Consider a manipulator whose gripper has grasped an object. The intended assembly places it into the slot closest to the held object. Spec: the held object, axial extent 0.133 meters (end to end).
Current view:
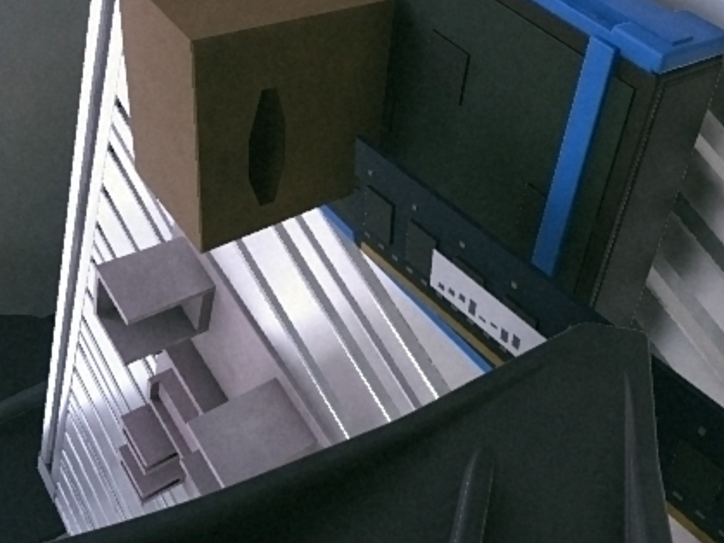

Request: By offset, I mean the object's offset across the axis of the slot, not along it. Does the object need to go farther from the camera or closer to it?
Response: Farther from the camera, by 1.2 mm.
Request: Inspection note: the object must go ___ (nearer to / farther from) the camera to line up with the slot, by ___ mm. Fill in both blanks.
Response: Farther from, 1.2 mm
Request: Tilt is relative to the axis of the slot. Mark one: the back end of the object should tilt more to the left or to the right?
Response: left
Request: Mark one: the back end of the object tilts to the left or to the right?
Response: right
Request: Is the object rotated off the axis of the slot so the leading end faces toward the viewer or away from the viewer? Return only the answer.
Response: Away
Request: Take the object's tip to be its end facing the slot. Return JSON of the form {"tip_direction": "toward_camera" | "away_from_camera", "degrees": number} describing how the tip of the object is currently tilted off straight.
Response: {"tip_direction": "away_from_camera", "degrees": 2}
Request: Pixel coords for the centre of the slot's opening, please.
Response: (267, 149)
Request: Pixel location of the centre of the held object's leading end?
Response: (356, 190)
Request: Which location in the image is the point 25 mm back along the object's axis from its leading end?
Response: (430, 249)
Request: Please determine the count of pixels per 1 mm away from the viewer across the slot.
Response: 3.0
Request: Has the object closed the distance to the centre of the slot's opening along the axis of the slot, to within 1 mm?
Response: No
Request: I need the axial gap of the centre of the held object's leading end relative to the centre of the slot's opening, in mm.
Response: 27.6
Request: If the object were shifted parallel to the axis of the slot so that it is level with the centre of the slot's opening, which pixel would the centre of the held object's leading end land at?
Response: (291, 124)
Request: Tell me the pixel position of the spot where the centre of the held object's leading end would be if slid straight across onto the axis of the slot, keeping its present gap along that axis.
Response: (331, 217)
